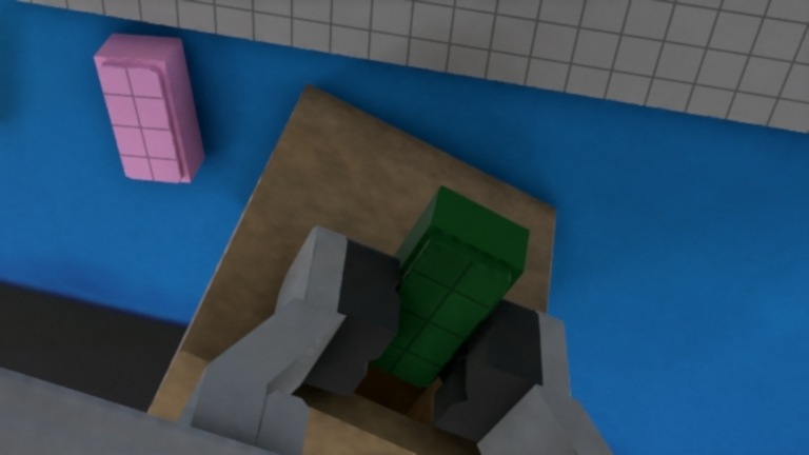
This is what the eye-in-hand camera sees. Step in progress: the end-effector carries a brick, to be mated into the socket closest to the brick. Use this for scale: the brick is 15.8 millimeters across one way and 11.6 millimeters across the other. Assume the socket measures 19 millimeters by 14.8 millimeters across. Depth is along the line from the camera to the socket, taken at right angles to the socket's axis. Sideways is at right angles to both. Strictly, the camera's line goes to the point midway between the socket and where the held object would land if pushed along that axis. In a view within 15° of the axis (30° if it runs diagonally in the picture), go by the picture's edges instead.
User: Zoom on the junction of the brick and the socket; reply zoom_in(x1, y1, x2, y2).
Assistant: zoom_in(230, 165, 520, 455)
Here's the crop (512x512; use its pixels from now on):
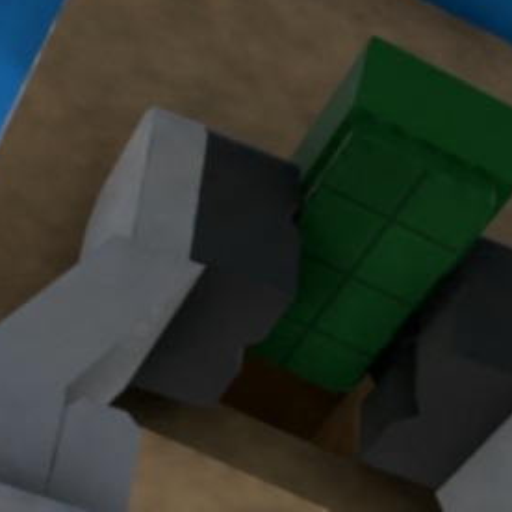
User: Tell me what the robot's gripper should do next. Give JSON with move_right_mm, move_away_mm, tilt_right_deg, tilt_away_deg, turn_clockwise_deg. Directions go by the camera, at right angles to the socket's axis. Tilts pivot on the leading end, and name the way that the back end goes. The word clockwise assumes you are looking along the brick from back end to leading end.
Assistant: {"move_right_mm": 2.4, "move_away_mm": -0.7, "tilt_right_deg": 1, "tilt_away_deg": -2, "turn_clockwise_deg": -1}
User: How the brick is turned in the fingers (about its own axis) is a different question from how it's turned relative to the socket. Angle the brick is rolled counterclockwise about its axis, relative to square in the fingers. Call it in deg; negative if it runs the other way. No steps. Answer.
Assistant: -8
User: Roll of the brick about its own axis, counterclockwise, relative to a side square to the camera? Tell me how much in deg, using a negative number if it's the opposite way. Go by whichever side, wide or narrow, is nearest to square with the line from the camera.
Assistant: +16
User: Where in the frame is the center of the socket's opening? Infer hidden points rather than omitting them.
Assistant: [288, 367]
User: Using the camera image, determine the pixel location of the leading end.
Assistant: [285, 331]
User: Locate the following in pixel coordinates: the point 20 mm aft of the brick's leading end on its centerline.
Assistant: [380, 202]
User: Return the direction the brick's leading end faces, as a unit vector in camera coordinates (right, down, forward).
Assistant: [-0.43, 0.65, 0.63]
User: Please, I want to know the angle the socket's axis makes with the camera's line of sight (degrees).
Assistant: 42
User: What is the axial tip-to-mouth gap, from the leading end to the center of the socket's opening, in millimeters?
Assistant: 3.0
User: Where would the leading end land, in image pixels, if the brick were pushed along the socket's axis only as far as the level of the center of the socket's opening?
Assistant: [272, 347]
